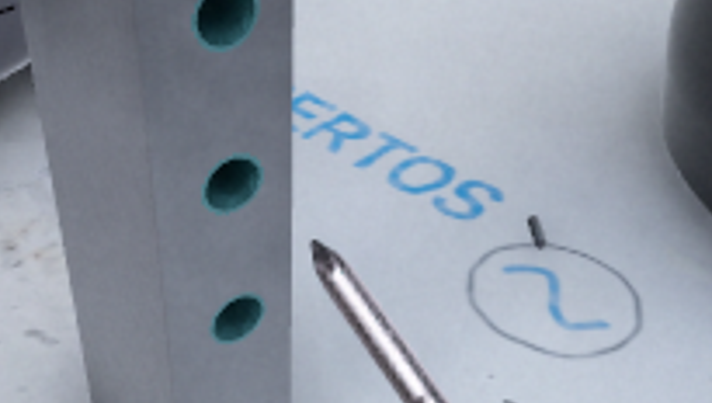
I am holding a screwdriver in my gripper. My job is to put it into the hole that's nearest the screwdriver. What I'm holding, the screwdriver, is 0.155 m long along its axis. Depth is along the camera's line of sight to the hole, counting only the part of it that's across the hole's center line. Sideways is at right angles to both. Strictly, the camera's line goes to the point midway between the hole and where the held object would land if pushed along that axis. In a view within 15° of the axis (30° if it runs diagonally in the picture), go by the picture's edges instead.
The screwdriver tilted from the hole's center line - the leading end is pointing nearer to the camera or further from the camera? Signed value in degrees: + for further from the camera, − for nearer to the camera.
-8

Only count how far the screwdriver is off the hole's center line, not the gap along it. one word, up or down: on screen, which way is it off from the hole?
up

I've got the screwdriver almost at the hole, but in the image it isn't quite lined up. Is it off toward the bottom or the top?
top

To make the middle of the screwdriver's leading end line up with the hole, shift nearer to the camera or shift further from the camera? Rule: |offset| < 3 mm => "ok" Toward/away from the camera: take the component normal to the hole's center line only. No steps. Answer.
ok

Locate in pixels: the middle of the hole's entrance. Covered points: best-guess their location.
(232, 184)

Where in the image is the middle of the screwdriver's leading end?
(313, 241)

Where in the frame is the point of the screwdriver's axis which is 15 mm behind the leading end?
(374, 328)

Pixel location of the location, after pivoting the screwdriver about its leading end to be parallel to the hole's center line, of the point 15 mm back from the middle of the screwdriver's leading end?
(385, 307)
